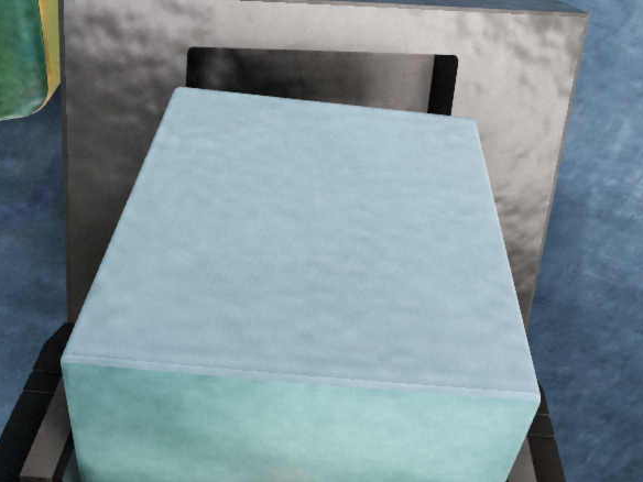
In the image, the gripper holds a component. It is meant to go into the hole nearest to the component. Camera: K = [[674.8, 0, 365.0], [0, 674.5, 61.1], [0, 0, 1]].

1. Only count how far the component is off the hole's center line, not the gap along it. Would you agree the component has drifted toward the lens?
Yes
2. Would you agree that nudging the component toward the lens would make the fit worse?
Yes
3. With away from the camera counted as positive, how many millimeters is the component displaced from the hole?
-2.3 mm
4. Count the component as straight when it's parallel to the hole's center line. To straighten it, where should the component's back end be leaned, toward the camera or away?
It should be leaned toward the camera.
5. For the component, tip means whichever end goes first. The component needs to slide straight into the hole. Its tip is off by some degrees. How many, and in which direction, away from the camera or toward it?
10 degrees, toward the camera.
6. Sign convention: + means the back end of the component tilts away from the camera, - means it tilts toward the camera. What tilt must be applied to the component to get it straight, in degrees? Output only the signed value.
-10
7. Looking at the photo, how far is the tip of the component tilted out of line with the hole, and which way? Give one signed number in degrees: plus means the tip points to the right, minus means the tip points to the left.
16°
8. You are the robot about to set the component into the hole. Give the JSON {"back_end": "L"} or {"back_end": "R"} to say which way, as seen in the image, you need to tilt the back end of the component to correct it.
{"back_end": "R"}
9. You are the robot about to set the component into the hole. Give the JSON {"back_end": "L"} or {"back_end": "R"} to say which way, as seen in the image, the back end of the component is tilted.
{"back_end": "L"}
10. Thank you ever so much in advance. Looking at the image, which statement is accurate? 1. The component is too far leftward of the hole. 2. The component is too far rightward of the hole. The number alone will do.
1
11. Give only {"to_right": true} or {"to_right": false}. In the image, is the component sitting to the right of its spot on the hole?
{"to_right": false}
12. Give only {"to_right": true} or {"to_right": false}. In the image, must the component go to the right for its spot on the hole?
{"to_right": true}
